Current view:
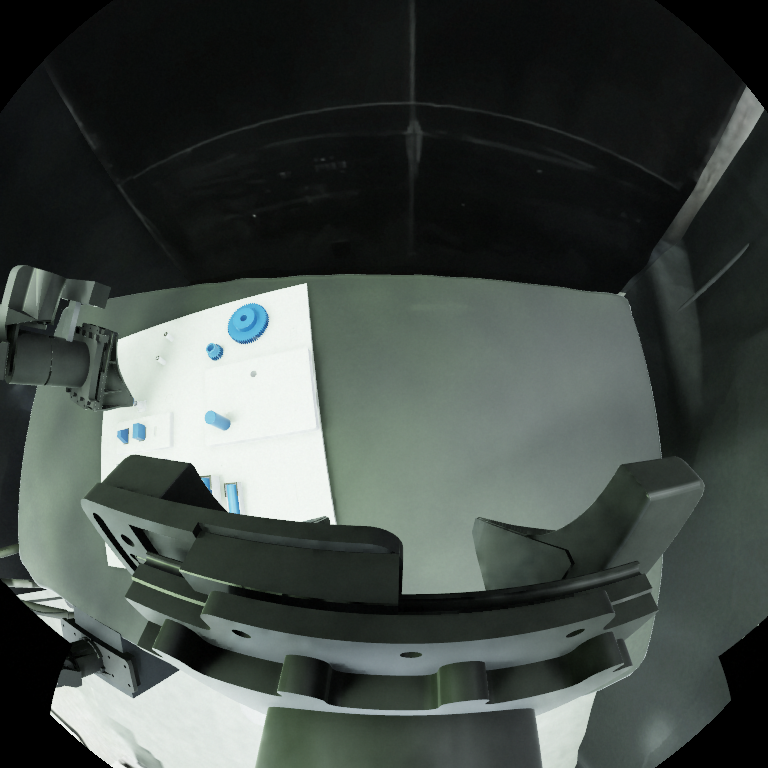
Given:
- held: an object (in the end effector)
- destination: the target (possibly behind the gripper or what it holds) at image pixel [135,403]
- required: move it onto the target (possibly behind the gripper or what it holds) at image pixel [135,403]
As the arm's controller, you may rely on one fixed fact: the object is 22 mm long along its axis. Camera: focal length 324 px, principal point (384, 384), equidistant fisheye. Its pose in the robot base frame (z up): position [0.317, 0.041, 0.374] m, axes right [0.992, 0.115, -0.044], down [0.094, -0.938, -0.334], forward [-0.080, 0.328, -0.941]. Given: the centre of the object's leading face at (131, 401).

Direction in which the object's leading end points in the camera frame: [0.05, 0.32, 0.95]
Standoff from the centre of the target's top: 6.4 mm
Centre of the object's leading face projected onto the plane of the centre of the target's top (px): (134, 403)
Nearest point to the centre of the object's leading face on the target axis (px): (132, 402)

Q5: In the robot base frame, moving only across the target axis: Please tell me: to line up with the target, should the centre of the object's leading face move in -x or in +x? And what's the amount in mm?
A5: Can't tell exactly from this view: somewhere between 0.0 mm and 11.0 mm +x. I'd look again from closer, or from another side.

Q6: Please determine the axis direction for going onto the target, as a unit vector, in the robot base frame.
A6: [0.00, 0.00, -1.00]

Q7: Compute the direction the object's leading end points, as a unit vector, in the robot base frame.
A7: [0.01, 0.02, -1.00]

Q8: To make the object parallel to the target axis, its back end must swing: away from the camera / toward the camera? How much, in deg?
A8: Can't tell exactly from this view: somewhere between 20.0 degrees toward and 14.0 degrees away. A closer look or another angle would help.

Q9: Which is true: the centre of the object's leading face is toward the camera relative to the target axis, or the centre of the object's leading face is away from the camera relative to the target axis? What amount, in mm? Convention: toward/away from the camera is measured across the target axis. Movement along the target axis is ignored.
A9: Can't tell exactly from this view: probably between 1.0 mm toward and 10.0 mm away. I'd look again from closer, or from another side.

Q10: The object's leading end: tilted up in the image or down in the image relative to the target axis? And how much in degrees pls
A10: Hard to tell from this view: probably between 7.0 degrees up and 27.0 degrees down. I'd look again from closer, or from another side.
